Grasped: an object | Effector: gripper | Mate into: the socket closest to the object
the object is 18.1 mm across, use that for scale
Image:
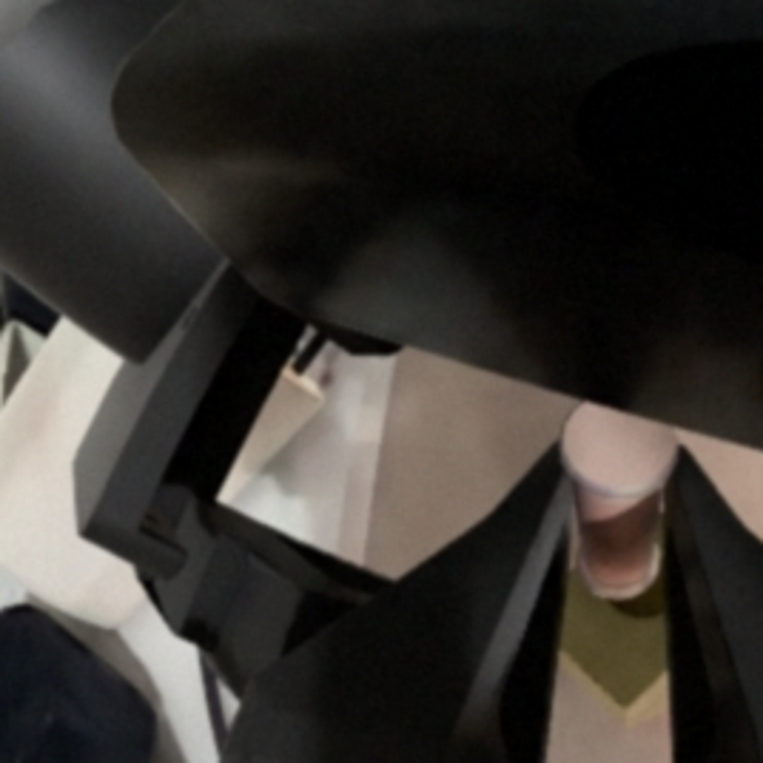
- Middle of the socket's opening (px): (642, 581)
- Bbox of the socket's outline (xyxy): [603, 546, 681, 618]
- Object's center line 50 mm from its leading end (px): (618, 447)
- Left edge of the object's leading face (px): (575, 559)
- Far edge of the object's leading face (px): (618, 524)
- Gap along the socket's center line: 27.3 mm
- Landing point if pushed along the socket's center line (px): (618, 597)
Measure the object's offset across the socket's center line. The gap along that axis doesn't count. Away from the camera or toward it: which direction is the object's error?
Toward the camera.
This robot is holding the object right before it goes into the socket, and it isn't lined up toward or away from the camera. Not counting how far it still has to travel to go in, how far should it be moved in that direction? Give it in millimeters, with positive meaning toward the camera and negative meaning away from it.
-4.7 mm
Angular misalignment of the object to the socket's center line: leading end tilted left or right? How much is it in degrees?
Left, 0.8°
